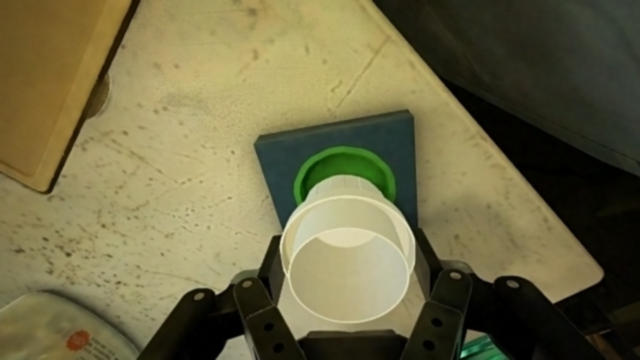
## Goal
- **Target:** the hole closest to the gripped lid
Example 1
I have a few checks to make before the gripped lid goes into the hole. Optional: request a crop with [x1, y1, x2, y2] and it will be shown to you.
[180, 70, 440, 330]
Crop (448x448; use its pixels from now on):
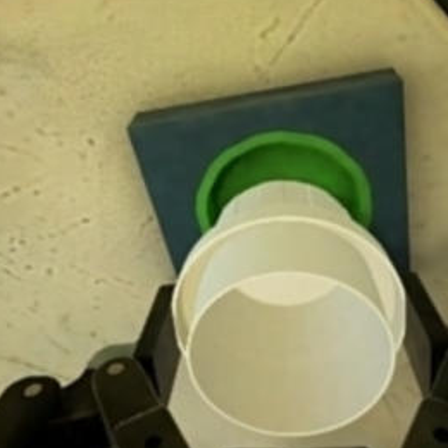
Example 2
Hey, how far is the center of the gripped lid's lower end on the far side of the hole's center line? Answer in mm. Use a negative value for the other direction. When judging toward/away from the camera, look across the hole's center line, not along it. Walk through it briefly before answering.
Leading end at (283, 245), hole at (283, 212)
Gap along the axis ≈ 4.9 mm
Pushed straight in, it lands at (283, 238)
Its miss has a component of 26.0 px away from the camera
Scale that way ≈ 2.05 px/mm
Offset = 26.0 / 2.05 = 12.7 mm
Answer: 12.7
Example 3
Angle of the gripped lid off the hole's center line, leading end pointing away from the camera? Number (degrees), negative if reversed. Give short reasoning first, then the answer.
Leading end at (283, 245)
50 mm back along its center line: (287, 326)
If it were straight, that would be at (287, 341)
The difference has a component of 13.9 px toward the camera
At about 2.33 px/mm, that's 13.9 / 2.33 = 6.0 mm
Its rear end leans asin(6.0 / 50) = 7° that way, so its leading end points away from the camera
Answer: 7
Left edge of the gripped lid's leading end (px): (212, 248)
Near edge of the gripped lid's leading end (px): (280, 178)
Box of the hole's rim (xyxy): [206, 142, 361, 272]
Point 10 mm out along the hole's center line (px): (283, 226)
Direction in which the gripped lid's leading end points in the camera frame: [0.06, -0.38, 0.92]
